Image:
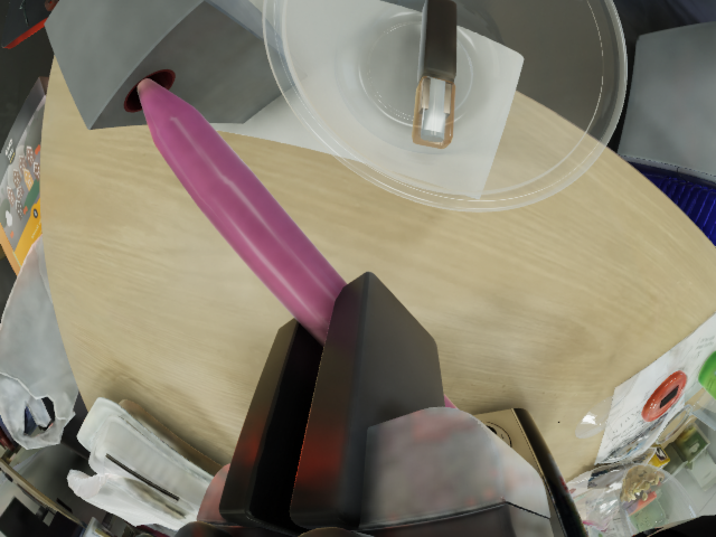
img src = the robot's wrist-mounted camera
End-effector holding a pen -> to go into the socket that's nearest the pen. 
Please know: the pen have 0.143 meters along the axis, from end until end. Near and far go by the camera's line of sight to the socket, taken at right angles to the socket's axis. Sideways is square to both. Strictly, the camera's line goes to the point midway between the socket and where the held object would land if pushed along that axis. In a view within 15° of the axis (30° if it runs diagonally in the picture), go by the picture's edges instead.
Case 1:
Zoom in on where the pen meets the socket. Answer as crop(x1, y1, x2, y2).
crop(10, 0, 300, 290)
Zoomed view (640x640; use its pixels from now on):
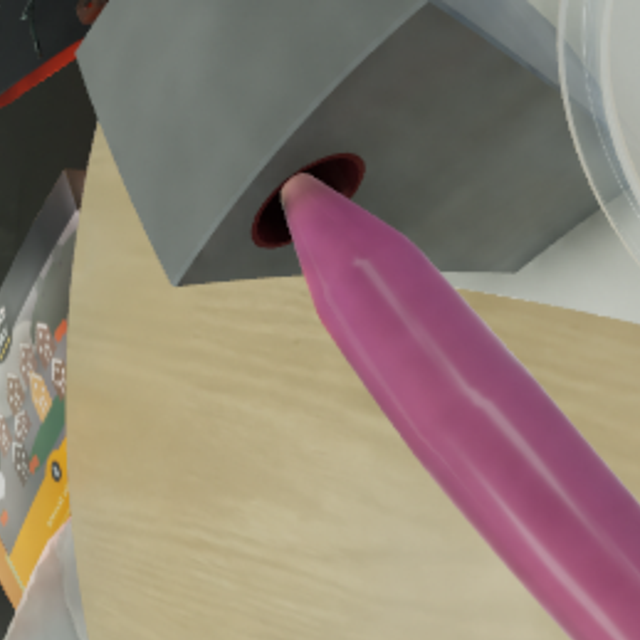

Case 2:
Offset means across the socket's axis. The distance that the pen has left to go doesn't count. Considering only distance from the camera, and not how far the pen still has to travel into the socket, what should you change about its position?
Move it farther from the camera

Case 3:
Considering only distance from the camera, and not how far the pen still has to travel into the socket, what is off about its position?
It is too close to the camera

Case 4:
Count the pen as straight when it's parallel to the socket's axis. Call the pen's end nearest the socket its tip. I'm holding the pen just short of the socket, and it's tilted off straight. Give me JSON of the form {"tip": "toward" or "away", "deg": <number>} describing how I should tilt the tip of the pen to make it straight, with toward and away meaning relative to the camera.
{"tip": "toward", "deg": 6}

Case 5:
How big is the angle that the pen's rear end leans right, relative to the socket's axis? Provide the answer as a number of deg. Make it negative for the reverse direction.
4

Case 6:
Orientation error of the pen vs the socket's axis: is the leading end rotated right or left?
Left

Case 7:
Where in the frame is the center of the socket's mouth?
(308, 202)

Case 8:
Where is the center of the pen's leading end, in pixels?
(292, 183)

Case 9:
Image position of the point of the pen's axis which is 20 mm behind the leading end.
(411, 340)

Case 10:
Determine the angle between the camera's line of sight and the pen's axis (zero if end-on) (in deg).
52

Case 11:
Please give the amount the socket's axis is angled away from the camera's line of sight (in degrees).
61

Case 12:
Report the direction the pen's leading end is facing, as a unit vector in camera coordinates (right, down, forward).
[-0.62, -0.75, -0.24]

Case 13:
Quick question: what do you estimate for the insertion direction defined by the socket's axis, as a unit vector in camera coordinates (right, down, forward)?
[-0.53, -0.78, -0.32]

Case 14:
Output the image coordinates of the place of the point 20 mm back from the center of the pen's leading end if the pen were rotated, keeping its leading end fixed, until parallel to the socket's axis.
(400, 359)

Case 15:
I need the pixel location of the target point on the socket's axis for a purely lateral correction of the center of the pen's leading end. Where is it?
(319, 220)

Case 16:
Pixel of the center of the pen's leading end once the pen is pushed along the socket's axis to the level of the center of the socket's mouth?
(280, 163)
